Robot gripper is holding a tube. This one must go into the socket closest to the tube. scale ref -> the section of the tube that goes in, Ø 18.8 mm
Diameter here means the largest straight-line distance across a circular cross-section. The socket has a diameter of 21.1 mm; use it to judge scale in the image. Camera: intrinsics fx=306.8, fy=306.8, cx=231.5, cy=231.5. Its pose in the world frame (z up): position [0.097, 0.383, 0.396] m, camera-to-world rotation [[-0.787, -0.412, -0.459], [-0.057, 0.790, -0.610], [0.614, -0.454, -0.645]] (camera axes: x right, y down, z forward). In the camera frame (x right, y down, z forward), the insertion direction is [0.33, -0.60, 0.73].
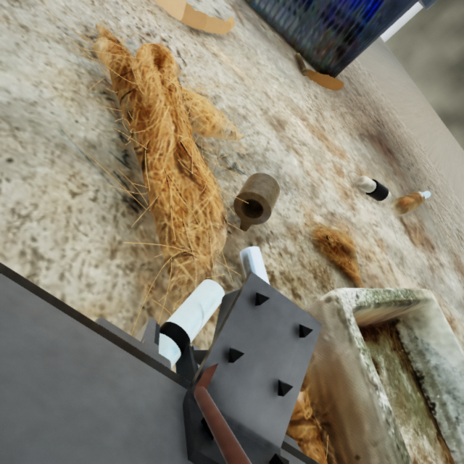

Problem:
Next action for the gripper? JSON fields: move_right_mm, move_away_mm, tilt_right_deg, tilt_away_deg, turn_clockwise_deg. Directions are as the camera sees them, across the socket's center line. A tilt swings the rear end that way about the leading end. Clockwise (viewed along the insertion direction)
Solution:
{"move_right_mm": -1.8, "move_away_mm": -0.7, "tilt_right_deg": 10, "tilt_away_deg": 4, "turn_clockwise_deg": 0}

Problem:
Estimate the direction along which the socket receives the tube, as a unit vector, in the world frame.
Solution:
[-0.35, -0.94, 0.00]

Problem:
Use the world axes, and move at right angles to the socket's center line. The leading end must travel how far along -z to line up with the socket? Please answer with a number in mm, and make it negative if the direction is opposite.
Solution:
0.0

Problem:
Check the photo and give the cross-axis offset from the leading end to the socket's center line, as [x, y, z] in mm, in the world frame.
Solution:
[1.8, -0.7, 0.0]

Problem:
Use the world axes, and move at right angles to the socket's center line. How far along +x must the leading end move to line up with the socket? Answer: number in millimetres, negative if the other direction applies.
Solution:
+1.8

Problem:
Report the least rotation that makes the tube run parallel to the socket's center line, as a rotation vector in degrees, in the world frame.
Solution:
[0, 0, 11]
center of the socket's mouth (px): (251,209)
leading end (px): (213,290)
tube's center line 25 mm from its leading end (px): (192,315)
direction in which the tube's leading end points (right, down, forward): [0.46, -0.47, 0.76]
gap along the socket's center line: 100.1 mm
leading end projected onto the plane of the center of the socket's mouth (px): (253,210)
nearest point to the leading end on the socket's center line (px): (210,288)
